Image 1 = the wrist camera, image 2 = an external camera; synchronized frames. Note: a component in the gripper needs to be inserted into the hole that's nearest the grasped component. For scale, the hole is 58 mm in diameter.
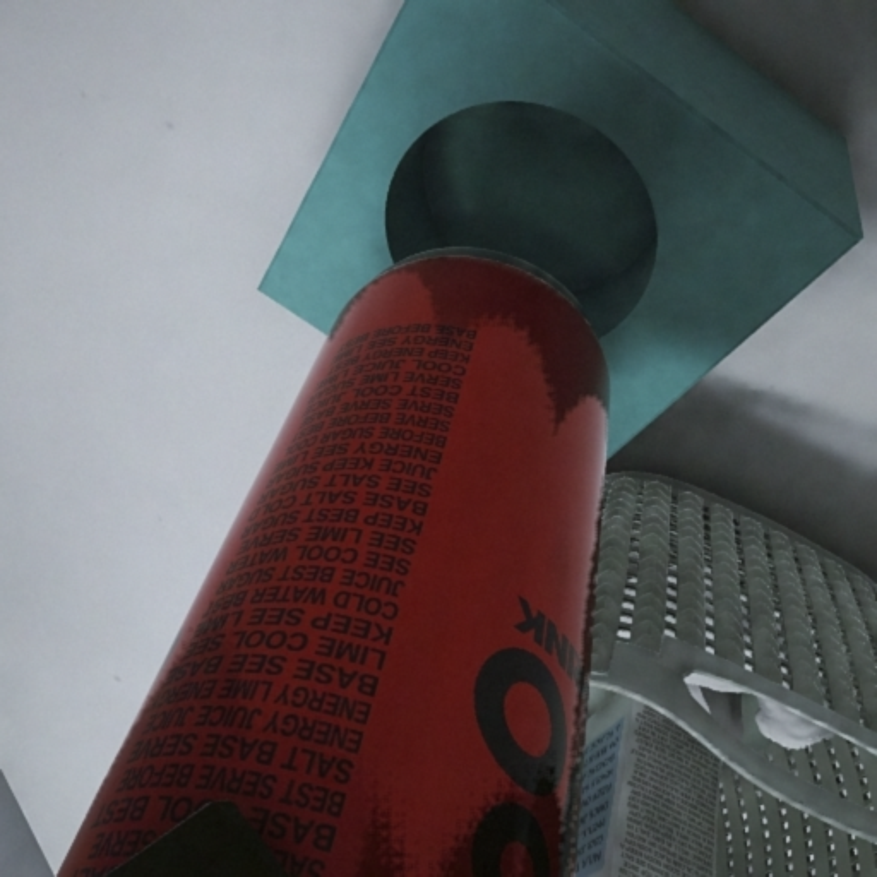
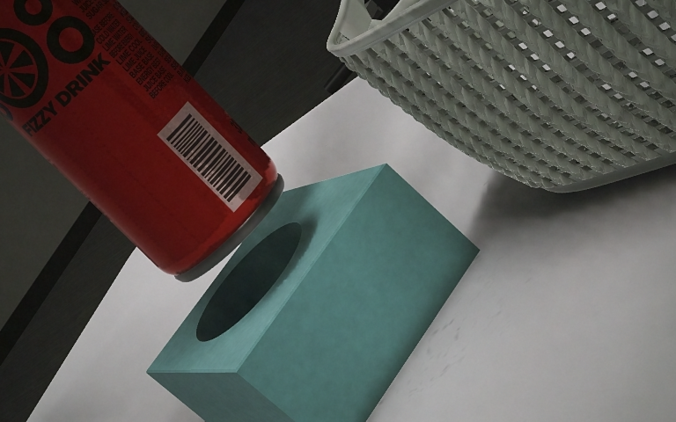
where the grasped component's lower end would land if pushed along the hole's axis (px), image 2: (274, 267)
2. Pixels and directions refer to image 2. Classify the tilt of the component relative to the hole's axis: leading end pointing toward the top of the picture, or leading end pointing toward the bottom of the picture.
down
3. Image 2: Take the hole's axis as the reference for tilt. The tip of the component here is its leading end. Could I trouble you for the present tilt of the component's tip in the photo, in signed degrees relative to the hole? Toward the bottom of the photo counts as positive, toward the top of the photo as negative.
+4°
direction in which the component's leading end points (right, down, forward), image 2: [0.68, 0.70, 0.22]
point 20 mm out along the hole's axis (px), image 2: (209, 247)
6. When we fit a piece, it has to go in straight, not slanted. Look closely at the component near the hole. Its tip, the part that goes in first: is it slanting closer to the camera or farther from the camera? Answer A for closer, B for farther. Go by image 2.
A
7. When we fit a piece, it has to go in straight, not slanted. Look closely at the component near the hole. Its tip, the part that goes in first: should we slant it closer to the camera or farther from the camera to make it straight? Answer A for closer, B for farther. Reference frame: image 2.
B
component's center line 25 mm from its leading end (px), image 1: (450, 438)
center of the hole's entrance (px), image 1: (515, 241)
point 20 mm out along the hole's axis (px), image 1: (493, 289)
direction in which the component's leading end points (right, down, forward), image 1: [0.19, -0.66, 0.73]
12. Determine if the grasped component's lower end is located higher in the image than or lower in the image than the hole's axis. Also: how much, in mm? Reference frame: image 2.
10 mm higher
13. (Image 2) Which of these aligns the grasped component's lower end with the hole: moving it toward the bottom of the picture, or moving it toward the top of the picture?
down
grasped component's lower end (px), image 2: (233, 231)
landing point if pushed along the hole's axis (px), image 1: (495, 307)
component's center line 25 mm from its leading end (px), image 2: (185, 183)
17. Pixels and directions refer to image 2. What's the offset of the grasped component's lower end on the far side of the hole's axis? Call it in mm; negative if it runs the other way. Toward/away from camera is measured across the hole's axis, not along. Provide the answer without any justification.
-14
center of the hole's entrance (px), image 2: (248, 281)
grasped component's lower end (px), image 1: (472, 358)
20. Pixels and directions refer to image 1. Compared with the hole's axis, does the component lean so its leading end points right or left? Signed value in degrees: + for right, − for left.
-5
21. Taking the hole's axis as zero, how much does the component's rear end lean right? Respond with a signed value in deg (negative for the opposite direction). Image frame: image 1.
5
